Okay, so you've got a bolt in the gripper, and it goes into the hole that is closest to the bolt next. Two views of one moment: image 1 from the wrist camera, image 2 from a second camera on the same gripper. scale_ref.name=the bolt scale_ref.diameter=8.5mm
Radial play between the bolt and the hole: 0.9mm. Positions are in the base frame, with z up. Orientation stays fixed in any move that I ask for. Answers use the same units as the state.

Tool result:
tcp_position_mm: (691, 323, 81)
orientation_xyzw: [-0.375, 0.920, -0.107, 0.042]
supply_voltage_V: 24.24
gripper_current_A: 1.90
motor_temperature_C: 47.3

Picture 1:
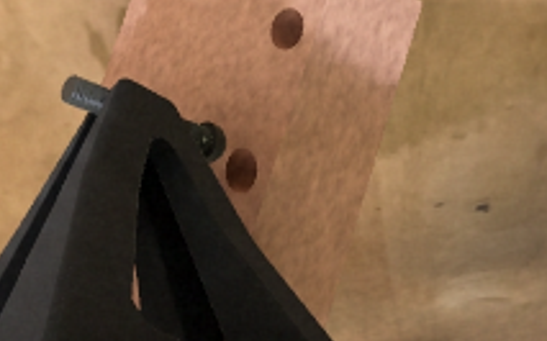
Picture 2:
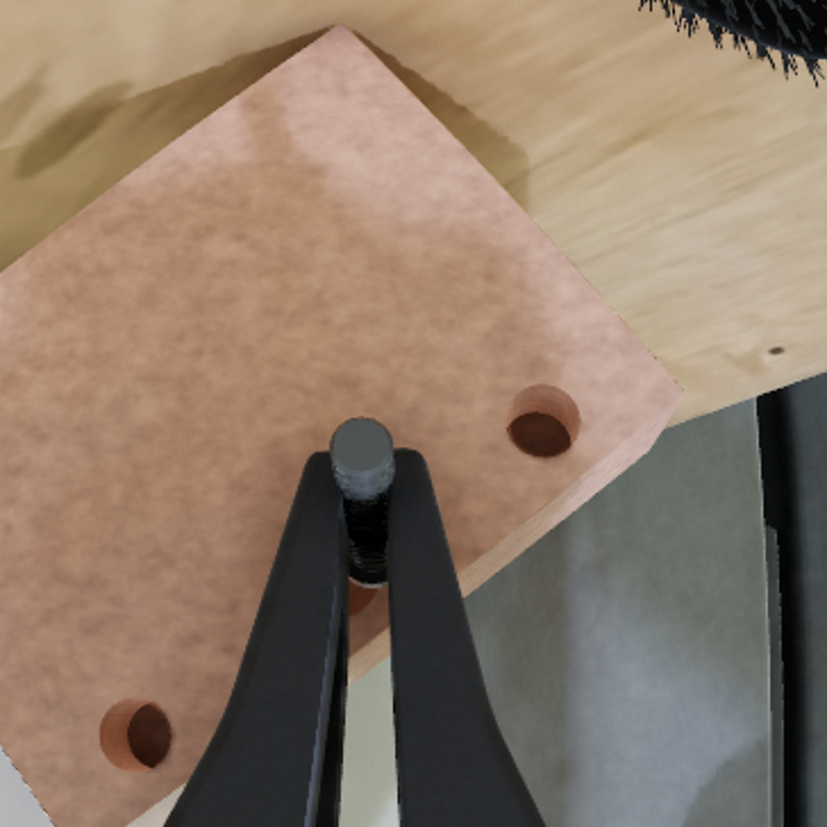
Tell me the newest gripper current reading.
1.90 A
